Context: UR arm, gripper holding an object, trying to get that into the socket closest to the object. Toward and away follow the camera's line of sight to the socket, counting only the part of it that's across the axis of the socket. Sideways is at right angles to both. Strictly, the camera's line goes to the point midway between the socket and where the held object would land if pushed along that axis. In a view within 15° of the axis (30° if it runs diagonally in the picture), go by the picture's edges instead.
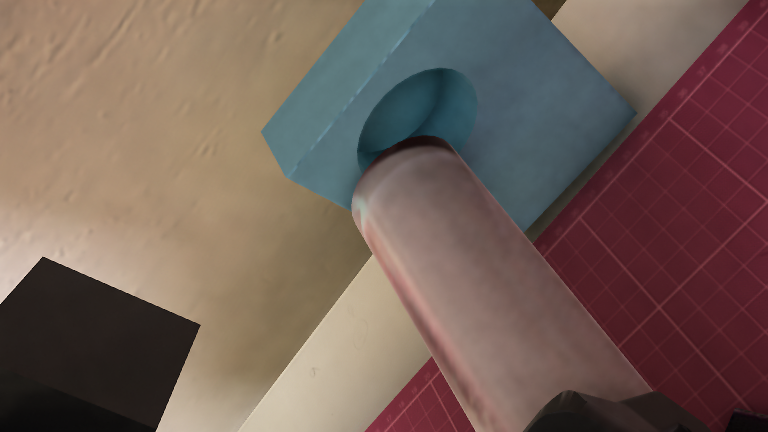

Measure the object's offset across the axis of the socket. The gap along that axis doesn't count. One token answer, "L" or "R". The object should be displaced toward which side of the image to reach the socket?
R

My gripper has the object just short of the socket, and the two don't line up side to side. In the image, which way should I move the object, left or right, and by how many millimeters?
Right, 15.4 mm

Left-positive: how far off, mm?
15.4 mm

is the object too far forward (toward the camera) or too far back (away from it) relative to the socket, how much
too far back, 15.9 mm

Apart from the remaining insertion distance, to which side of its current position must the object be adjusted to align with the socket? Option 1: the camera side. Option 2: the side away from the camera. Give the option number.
1

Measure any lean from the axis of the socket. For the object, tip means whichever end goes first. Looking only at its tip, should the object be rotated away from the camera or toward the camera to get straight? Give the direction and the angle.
Toward the camera, 2°

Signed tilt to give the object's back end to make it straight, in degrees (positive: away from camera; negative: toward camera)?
+2°

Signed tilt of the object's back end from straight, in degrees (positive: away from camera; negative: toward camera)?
-2°
